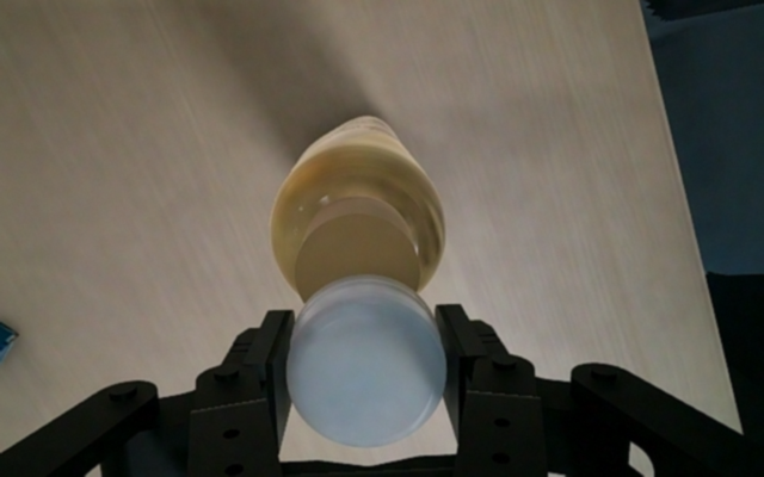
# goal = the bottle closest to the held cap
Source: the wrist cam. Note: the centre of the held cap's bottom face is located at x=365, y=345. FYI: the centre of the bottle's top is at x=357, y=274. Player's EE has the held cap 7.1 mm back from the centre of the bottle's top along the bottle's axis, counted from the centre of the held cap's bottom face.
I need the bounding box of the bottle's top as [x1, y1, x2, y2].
[294, 213, 420, 331]
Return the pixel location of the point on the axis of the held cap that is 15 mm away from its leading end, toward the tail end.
x=366, y=368
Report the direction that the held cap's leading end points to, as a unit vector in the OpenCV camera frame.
[-0.05, -0.19, 0.98]
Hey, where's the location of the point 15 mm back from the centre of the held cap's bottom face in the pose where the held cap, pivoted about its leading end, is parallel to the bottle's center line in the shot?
x=366, y=372
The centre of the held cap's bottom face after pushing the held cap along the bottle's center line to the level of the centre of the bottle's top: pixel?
x=365, y=334
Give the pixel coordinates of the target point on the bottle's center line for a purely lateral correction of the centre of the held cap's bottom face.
x=357, y=283
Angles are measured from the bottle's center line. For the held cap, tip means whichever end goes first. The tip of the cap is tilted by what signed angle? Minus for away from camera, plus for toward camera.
-5°
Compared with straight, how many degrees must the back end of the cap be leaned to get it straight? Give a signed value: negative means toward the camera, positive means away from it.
+5°
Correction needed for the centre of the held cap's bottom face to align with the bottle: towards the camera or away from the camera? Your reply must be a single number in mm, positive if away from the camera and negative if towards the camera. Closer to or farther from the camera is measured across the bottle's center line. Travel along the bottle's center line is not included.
-18.4
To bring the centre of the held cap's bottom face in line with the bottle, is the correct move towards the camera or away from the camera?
Towards
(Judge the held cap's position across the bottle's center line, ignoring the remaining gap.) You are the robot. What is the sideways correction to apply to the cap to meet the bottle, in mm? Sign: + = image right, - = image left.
-2.3 mm
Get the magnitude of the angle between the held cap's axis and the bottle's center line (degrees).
5
